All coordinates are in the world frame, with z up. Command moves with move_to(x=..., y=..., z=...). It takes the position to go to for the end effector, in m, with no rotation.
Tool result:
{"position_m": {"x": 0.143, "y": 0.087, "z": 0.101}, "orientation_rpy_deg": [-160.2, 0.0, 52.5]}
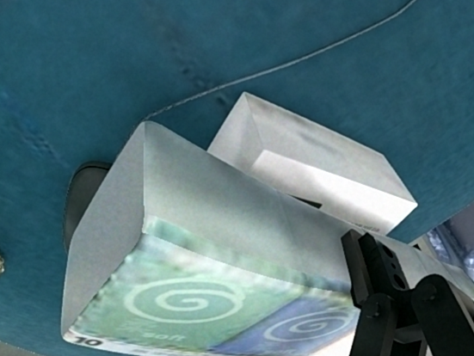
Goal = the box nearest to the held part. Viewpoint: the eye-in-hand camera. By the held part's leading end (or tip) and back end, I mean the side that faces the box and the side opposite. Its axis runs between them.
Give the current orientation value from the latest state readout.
[-160.2, 0.0, 52.5]
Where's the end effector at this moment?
{"x": 0.143, "y": 0.087, "z": 0.101}
